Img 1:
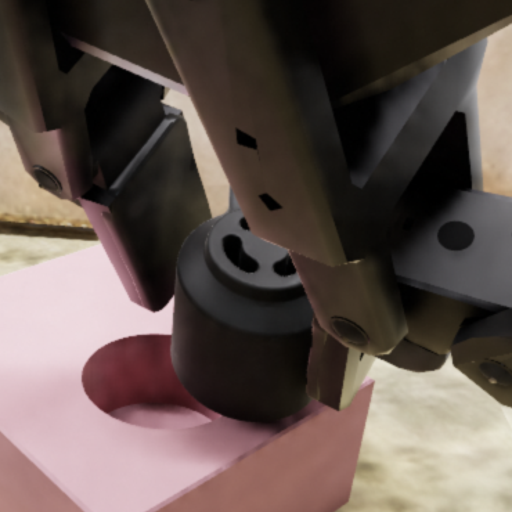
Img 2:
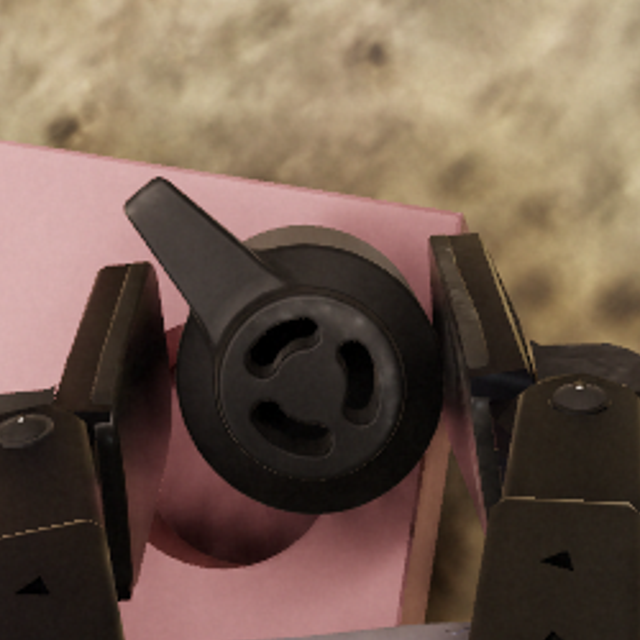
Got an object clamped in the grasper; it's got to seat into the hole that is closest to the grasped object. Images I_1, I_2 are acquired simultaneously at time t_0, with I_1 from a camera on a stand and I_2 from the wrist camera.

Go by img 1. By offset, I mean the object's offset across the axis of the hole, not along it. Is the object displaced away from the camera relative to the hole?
Yes
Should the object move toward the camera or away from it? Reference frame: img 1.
toward
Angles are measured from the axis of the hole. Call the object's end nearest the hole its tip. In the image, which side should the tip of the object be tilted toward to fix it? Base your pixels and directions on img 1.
Right
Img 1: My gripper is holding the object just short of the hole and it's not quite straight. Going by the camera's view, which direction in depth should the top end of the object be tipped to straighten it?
Away from the camera
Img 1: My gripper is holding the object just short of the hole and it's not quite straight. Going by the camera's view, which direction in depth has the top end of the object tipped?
Toward the camera
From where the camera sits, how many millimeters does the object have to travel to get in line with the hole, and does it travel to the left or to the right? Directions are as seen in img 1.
17 mm, to the left
